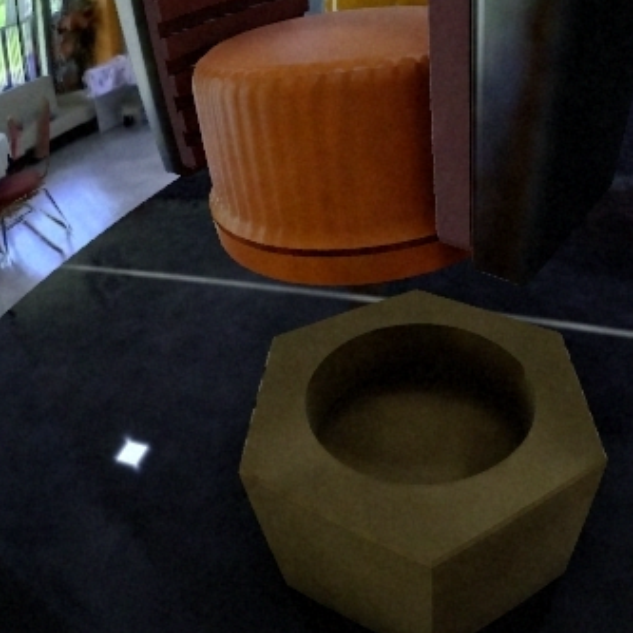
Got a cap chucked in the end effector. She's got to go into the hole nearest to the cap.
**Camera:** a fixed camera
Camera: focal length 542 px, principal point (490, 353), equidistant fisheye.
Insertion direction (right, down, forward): [-0.08, 0.78, 0.62]
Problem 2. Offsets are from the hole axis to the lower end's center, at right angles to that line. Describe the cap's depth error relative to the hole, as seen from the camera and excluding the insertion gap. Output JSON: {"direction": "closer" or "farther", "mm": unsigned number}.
{"direction": "closer", "mm": 6.8}
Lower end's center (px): (369, 193)
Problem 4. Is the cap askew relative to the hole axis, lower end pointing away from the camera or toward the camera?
Away
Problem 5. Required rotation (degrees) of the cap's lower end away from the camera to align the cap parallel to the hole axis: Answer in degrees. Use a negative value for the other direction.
-4.9
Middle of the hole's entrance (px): (420, 391)
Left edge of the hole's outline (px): (305, 394)
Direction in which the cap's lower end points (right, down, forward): [-0.03, 0.72, 0.70]
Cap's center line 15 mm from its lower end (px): (357, 52)
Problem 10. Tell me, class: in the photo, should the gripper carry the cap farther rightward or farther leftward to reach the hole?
It should carry it farther rightward.
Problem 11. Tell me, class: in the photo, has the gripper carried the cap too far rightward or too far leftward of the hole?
It has carried it too far leftward.
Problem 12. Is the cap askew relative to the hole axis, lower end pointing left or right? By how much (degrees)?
Right, 3.9°
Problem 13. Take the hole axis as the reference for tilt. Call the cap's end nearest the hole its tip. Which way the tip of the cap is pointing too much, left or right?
It points too much to the right.
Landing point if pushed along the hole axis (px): (381, 425)
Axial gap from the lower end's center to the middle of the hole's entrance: 34.5 mm
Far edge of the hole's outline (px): (415, 323)
